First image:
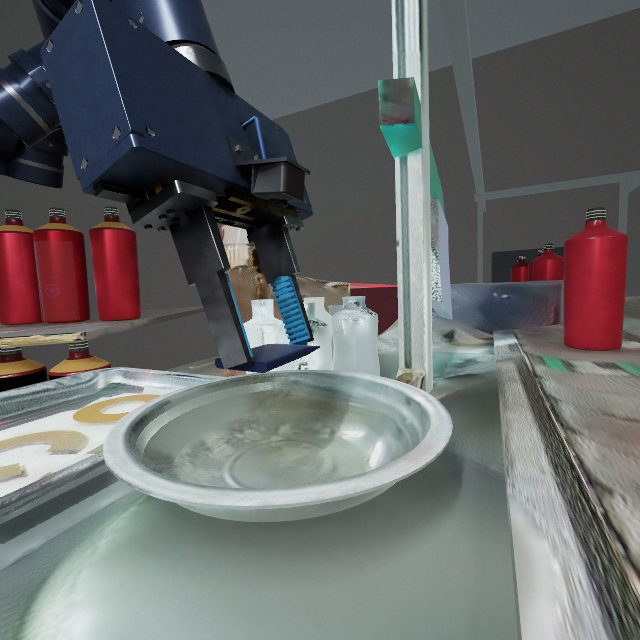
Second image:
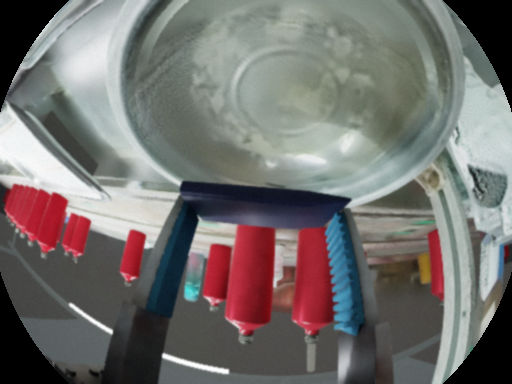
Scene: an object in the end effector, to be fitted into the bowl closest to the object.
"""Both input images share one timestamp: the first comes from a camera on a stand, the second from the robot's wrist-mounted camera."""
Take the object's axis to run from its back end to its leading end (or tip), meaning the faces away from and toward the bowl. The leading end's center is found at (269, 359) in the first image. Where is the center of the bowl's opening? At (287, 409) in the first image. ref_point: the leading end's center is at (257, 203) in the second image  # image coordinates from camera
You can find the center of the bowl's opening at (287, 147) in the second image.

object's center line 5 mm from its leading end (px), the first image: (269, 351)
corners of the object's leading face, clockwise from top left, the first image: (215, 368), (272, 349), (315, 352), (266, 373)
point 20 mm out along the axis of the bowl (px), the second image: (288, 177)
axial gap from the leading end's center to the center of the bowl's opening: 36.0 mm
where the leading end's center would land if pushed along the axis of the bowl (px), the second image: (263, 142)
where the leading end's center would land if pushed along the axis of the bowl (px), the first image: (272, 415)
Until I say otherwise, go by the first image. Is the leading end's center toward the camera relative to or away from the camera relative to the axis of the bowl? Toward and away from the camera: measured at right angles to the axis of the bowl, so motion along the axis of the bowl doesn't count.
toward
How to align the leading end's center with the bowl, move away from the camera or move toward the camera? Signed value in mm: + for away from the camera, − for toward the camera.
10.2
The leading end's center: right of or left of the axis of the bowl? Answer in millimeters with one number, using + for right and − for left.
-9.5
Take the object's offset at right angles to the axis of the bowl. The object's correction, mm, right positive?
9.5 mm
